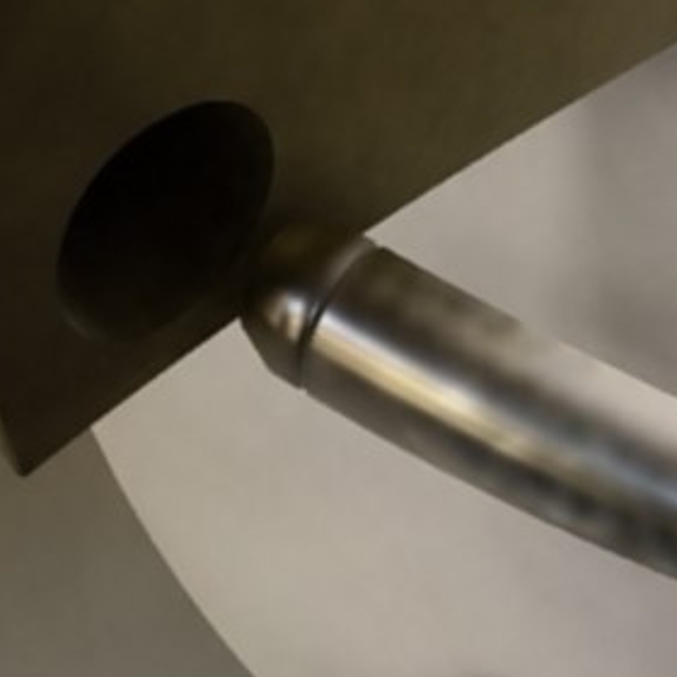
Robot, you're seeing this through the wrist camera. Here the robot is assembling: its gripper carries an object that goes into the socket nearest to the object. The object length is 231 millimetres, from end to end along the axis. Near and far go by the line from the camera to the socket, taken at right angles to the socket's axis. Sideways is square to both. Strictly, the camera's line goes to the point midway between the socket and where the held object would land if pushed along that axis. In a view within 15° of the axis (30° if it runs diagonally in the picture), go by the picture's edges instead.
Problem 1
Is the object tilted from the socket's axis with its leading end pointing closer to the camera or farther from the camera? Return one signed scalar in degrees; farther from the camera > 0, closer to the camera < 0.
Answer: -5
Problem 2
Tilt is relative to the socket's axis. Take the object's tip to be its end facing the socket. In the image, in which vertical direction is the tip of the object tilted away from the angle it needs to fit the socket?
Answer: Down
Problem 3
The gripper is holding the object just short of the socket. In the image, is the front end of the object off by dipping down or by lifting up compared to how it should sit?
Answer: down
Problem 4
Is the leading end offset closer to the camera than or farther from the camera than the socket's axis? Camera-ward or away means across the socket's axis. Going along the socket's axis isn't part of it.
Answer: farther
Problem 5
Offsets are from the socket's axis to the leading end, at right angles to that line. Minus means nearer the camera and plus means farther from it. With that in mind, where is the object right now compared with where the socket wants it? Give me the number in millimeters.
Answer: +10.6 mm
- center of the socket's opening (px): x=171, y=226
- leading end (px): x=264, y=268
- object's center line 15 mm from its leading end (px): x=451, y=389
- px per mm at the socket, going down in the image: 17.9
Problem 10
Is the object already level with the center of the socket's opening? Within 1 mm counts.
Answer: yes
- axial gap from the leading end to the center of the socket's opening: 0.3 mm
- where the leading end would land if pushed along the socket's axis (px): x=260, y=265
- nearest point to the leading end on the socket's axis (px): x=174, y=230
